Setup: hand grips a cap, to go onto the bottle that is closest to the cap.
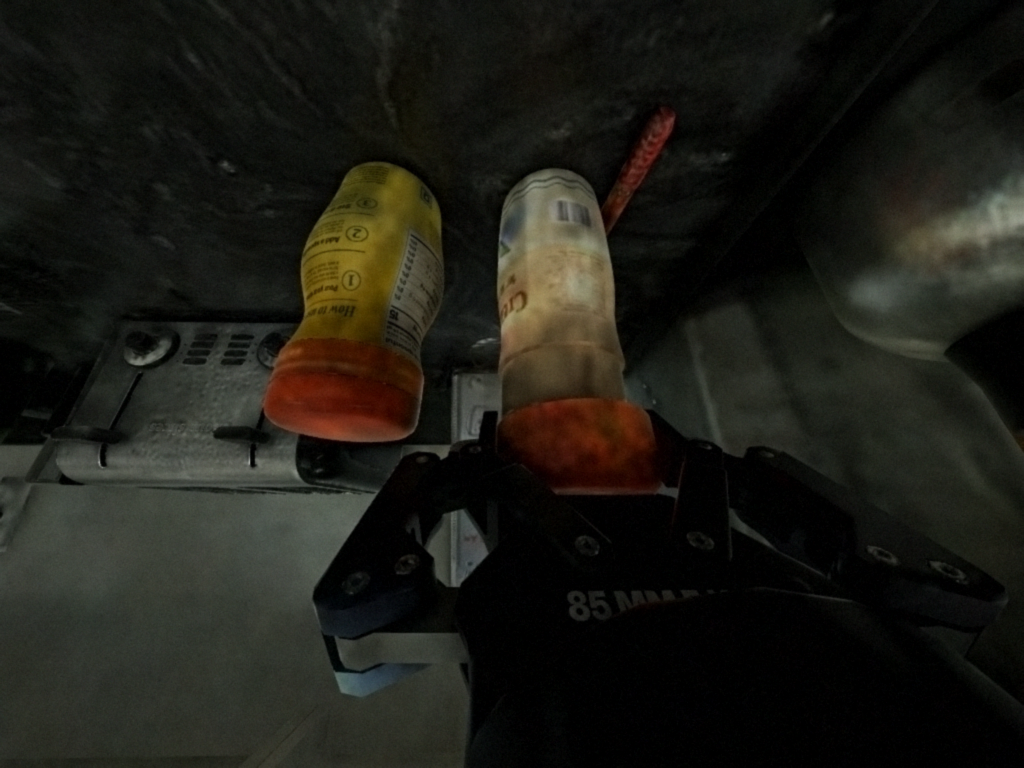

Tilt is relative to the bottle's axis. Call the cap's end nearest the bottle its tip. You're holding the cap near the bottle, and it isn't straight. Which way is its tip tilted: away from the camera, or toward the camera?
away
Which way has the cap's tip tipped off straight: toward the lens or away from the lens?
Away from the lens, by 5°.
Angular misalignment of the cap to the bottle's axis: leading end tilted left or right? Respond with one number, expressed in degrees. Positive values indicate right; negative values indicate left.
-2
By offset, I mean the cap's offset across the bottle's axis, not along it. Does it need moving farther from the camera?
Yes.
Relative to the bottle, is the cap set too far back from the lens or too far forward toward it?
Too far forward toward the lens, 14.1 mm.
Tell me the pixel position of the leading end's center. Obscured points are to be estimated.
[570, 430]
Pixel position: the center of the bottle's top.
[563, 420]
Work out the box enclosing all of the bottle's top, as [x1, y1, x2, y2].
[501, 398, 628, 434]
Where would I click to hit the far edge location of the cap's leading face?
[571, 451]
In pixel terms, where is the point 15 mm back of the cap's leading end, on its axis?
[573, 459]
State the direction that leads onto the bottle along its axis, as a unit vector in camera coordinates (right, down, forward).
[0.00, -0.92, 0.39]
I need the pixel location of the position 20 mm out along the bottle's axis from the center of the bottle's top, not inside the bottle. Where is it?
[565, 455]
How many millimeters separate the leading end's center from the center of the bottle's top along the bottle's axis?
9.6 mm
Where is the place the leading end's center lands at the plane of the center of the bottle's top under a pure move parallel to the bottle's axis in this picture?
[568, 412]
